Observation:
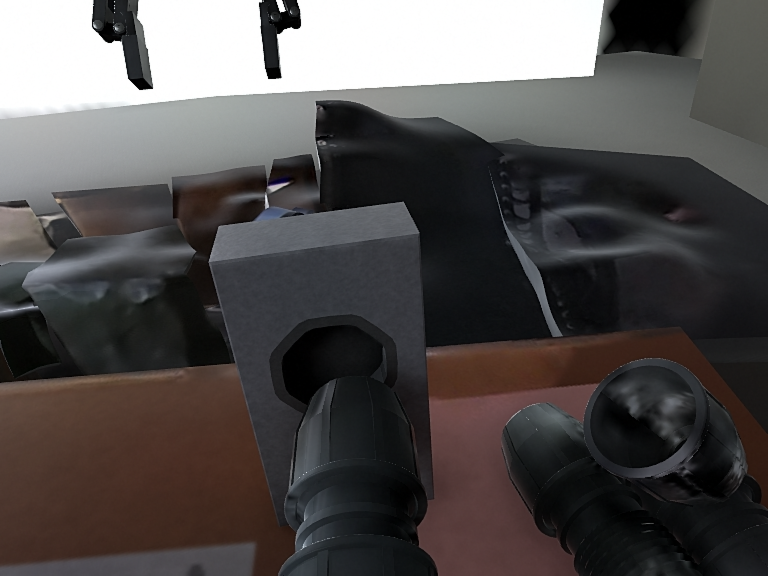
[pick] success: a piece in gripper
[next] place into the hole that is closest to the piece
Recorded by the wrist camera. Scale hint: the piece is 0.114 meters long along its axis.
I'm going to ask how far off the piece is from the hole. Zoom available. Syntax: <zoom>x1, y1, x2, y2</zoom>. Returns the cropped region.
<zoom>180, 176, 580, 576</zoom>
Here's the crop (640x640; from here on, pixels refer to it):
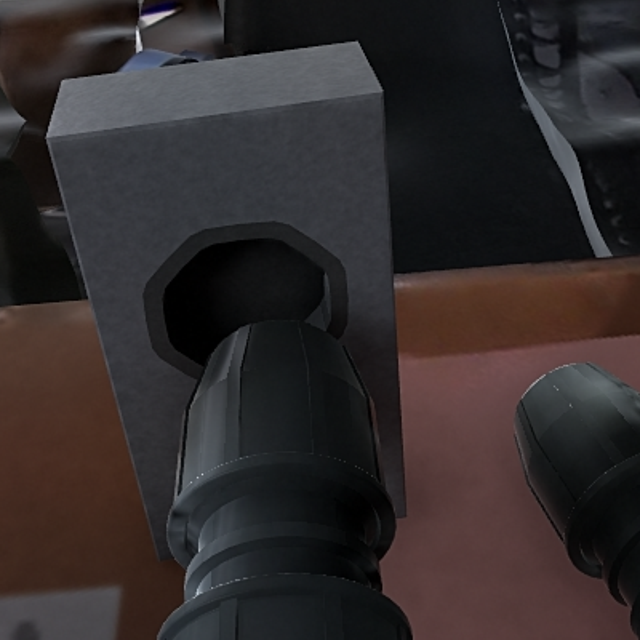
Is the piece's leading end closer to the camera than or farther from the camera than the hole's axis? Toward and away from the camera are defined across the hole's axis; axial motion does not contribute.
Farther
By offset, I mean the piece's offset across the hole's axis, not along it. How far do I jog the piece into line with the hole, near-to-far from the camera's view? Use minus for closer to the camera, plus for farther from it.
-12 mm
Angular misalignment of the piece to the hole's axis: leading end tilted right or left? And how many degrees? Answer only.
Right, 5°
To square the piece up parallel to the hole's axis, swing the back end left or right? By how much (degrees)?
Right, 5°
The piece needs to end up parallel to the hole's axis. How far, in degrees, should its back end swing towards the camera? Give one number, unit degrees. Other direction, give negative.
+6
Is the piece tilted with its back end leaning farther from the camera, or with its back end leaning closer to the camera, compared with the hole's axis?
Farther
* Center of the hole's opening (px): [248, 309]
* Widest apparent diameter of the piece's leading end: 141 px
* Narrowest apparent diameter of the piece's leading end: 98 px
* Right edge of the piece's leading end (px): [349, 361]
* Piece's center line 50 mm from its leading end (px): [283, 554]
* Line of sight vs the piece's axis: 47°
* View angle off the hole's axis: 37°
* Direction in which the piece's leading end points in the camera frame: [-0.06, -0.58, 0.82]
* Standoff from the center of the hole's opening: 9 mm
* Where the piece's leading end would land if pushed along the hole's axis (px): [275, 342]
